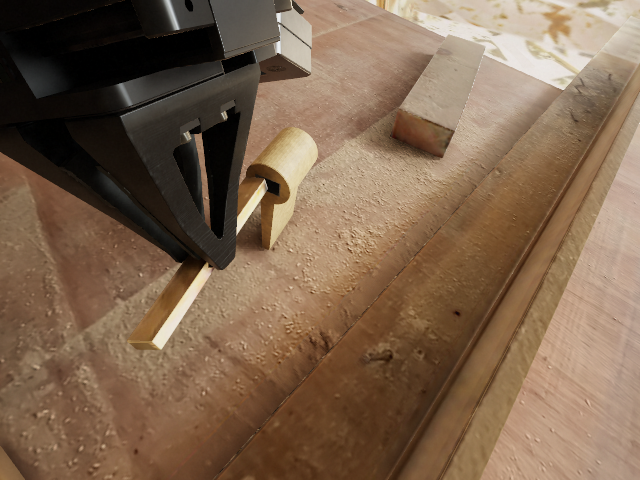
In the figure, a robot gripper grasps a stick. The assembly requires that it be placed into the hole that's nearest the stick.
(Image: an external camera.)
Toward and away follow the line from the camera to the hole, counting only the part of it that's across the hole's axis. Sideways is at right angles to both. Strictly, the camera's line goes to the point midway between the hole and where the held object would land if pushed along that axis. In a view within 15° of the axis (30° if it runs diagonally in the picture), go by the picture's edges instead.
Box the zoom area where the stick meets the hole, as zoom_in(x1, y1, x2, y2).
zoom_in(210, 150, 310, 250)
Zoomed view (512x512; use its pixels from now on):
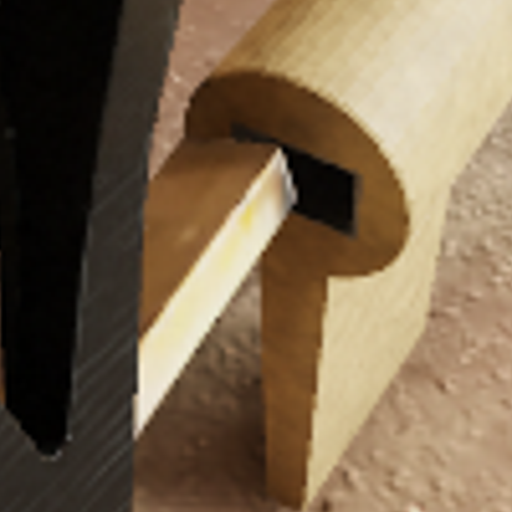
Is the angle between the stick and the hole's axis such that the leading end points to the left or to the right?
left
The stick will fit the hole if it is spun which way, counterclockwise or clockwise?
clockwise
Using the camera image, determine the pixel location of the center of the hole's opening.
(294, 180)
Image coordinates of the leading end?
(242, 164)
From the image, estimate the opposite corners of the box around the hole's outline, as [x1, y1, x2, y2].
[235, 124, 356, 235]
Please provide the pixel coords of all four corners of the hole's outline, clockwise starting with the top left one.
(235, 124), (356, 174), (351, 235), (236, 186)
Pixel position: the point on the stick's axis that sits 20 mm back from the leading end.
(158, 285)
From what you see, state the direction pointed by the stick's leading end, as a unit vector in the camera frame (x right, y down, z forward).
[0.31, -0.72, 0.62]
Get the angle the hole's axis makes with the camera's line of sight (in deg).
51°
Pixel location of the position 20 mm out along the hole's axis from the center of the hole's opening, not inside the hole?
(201, 298)
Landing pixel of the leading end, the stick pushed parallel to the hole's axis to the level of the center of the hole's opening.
(255, 149)
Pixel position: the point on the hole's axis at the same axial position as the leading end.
(282, 196)
